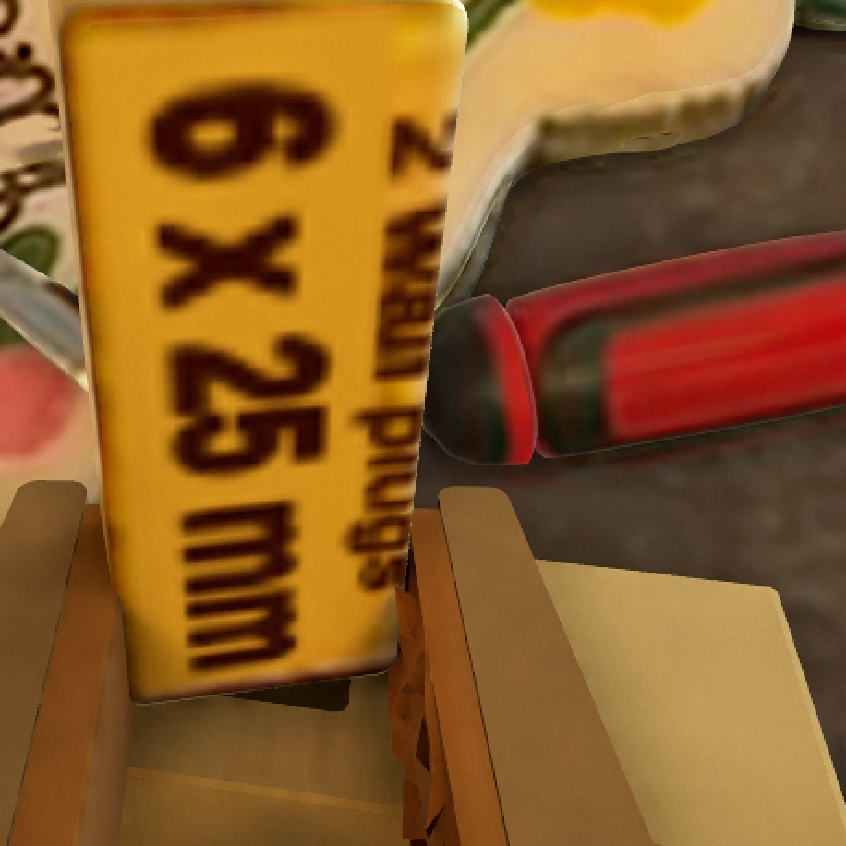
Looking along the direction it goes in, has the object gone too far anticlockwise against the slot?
Yes

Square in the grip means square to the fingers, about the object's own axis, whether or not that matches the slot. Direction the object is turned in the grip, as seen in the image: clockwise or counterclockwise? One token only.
counterclockwise

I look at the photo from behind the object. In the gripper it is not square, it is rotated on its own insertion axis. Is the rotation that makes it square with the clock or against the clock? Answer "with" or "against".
with

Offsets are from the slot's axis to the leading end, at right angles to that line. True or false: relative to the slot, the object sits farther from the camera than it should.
False

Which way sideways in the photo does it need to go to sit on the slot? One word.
left

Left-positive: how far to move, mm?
2.3 mm

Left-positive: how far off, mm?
-2.3 mm
